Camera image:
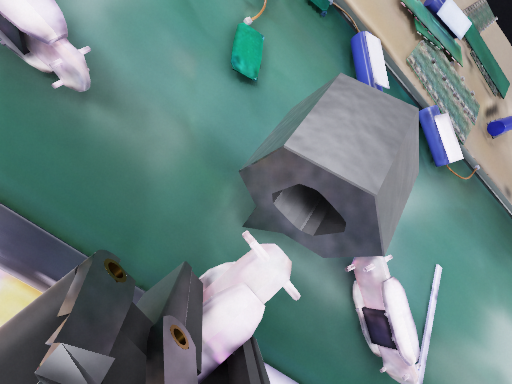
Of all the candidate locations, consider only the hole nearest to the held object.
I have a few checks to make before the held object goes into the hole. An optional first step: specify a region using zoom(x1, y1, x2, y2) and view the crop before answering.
zoom(160, 104, 440, 384)
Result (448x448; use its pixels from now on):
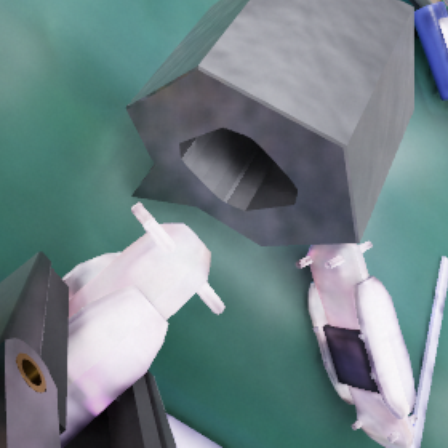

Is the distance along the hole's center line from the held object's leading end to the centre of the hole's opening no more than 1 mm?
no

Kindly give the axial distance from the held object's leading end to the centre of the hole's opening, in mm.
23.9

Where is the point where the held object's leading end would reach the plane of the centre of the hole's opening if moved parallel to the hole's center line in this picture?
[236, 173]

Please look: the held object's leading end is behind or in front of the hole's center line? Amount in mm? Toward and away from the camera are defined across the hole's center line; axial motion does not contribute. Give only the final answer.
0.2 mm in front

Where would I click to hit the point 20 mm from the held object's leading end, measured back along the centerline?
[139, 287]

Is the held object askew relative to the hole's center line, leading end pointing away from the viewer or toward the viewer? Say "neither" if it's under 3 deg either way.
toward

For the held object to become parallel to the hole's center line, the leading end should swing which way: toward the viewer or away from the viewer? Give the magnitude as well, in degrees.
19.6 deg away

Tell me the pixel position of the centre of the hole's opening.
[234, 172]

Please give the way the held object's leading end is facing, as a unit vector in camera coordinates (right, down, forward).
[0.77, -0.63, 0.11]

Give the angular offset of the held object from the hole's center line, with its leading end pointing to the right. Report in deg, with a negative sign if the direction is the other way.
17.4

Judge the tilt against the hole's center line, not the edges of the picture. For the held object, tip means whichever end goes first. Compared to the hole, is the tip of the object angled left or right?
Right.

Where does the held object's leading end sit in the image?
[196, 237]
